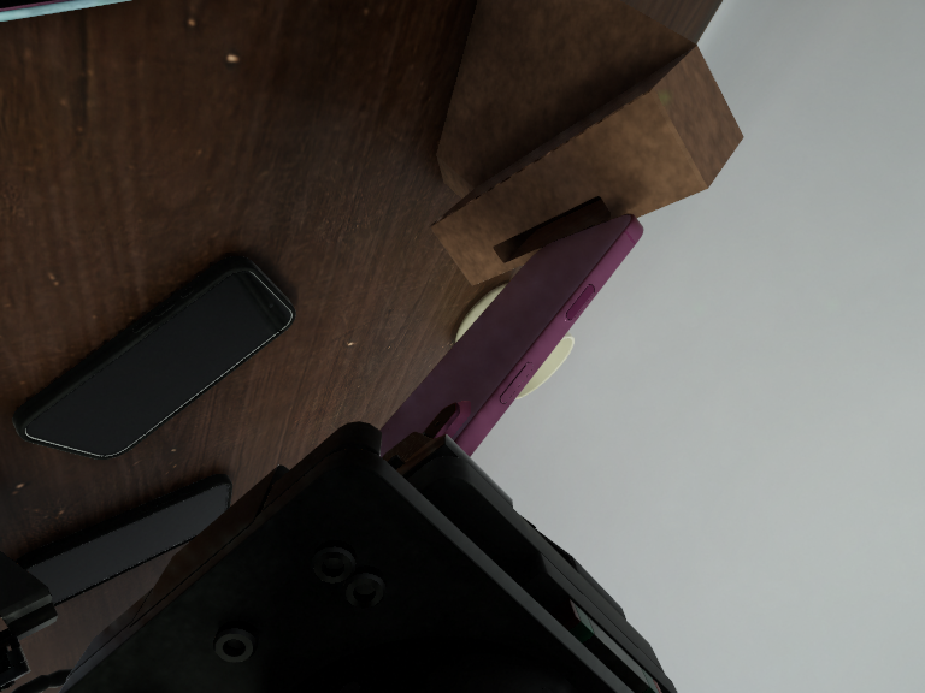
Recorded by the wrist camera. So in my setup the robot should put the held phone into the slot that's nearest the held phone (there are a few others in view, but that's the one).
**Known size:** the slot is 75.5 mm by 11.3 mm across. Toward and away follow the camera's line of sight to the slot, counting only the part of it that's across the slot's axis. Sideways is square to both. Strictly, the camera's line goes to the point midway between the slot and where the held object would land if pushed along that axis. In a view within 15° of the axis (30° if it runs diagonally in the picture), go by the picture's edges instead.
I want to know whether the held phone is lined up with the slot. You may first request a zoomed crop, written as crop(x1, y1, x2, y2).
crop(320, 50, 830, 560)
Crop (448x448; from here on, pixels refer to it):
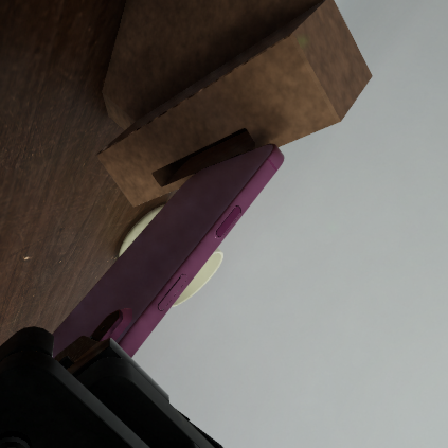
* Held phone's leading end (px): (237, 161)
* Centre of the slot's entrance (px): (198, 160)
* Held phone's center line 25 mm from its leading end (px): (211, 193)
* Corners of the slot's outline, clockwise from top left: (150, 173), (245, 127), (256, 146), (161, 187)
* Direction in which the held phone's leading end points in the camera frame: [0.61, -0.71, 0.36]
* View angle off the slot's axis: 43 degrees
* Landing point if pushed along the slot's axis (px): (242, 155)
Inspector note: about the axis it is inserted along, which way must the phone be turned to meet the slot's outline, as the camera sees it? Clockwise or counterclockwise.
clockwise
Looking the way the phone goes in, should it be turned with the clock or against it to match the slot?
With it
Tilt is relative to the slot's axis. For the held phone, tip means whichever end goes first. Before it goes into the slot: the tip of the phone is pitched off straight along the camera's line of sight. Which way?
Toward the lens
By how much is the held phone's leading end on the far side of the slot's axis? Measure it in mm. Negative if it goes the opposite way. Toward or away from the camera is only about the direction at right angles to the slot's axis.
-23.3
